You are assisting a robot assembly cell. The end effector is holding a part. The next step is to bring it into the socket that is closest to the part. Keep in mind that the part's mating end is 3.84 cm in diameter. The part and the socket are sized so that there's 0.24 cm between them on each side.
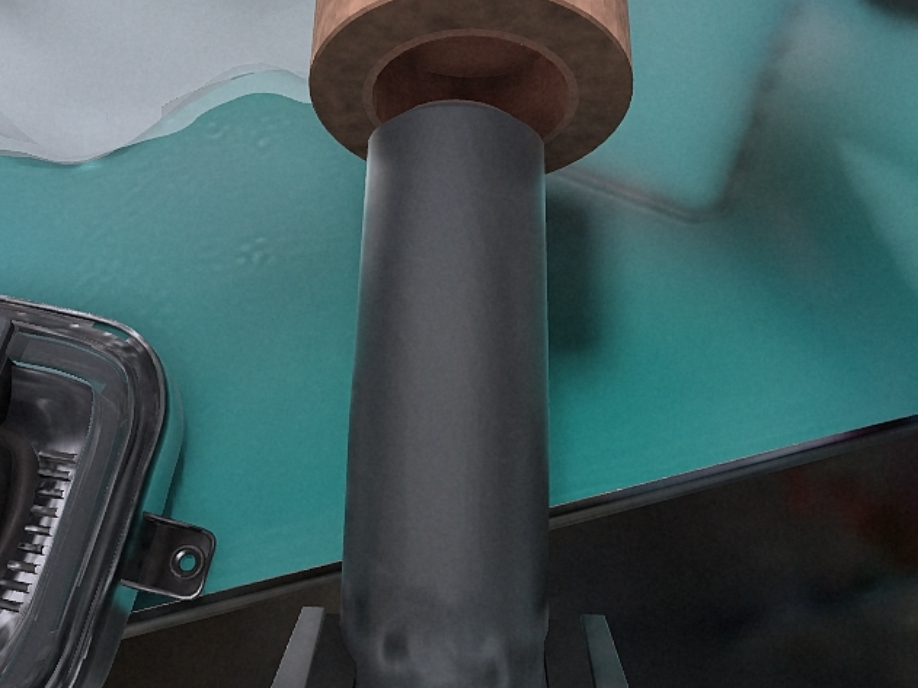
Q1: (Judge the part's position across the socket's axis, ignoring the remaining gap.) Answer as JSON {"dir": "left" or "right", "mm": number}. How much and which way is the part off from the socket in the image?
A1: {"dir": "left", "mm": 2.9}

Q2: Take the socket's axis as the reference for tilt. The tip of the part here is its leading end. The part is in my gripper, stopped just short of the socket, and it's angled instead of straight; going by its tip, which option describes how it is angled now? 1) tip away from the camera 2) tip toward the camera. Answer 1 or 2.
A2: 2

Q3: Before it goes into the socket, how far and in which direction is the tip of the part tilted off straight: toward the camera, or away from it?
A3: 8° toward the camera
